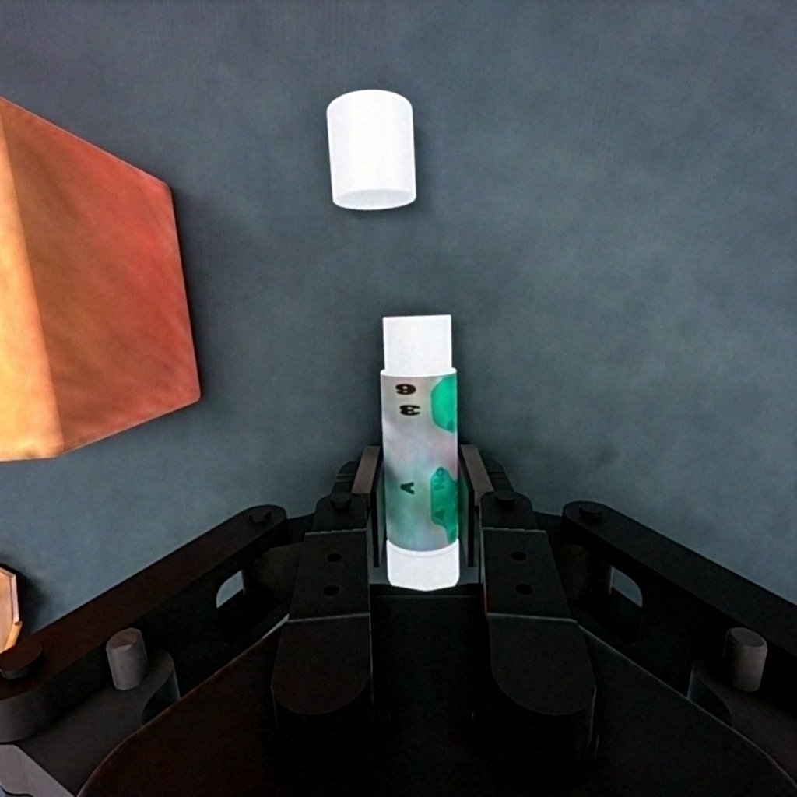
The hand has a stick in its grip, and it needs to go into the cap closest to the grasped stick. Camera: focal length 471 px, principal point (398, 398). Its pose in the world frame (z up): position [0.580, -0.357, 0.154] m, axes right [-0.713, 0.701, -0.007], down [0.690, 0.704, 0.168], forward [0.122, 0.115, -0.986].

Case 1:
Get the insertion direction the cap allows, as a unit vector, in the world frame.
[-0.66, -0.75, 0.00]

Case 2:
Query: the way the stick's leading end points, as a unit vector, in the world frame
[-0.68, -0.74, 0.00]

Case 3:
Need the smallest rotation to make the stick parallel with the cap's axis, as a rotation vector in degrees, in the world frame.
[0, 0, 1]

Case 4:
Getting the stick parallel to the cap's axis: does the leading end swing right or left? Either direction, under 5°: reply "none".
none

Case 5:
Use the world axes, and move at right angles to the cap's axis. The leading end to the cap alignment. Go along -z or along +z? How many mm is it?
1.5 mm +z

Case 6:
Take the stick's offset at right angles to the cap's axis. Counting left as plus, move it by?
10.6 mm

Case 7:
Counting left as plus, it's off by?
-10.6 mm

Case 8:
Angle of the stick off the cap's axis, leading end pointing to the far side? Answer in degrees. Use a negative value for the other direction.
0
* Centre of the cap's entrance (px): (374, 200)
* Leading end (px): (416, 316)
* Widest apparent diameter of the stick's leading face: 67 px
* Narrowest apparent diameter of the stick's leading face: 1 px
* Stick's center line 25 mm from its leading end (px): (418, 398)
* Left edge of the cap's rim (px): (338, 202)
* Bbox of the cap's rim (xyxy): [338, 190, 410, 208]
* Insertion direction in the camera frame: [-0.05, -0.98, -0.17]
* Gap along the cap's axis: 33.3 mm
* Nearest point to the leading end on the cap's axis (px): (381, 318)
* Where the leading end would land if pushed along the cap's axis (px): (411, 199)
